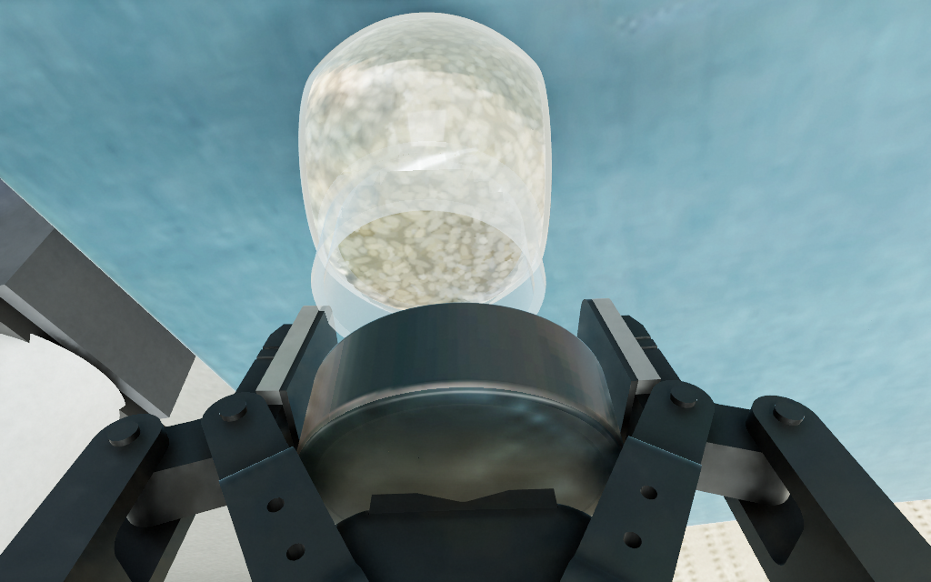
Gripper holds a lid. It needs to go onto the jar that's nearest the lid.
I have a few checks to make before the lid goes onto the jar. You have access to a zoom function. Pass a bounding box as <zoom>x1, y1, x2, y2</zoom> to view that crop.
<zoom>180, 2, 760, 582</zoom>
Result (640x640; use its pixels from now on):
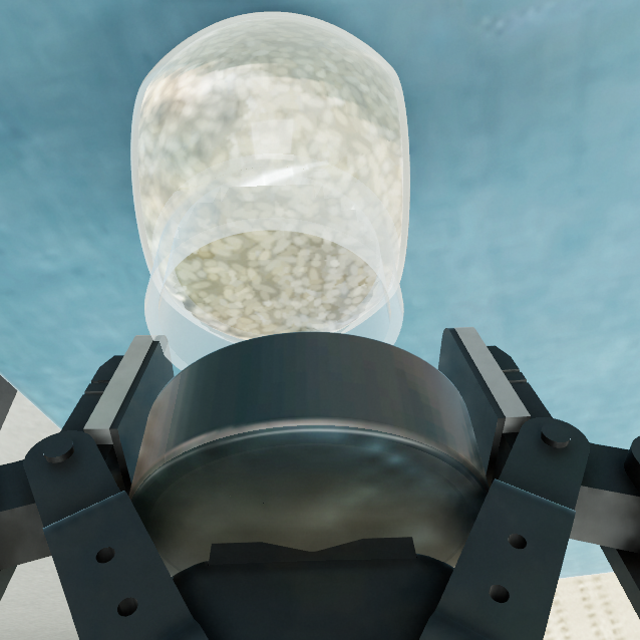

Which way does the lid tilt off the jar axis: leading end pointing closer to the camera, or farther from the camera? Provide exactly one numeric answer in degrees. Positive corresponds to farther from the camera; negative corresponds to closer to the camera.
4

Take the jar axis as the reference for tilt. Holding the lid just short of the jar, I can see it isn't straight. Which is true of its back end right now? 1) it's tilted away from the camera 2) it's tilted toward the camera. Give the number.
2

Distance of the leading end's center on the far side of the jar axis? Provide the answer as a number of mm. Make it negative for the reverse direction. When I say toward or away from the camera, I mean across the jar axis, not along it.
6
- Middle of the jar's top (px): [275, 324]
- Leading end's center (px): [309, 445]
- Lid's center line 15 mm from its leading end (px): [310, 513]
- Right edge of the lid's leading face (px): [465, 445]
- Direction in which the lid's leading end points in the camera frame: [-0.02, -0.66, 0.75]
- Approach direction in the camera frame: [-0.03, -0.71, 0.70]
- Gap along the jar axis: 29 mm
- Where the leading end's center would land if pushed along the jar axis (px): [306, 340]
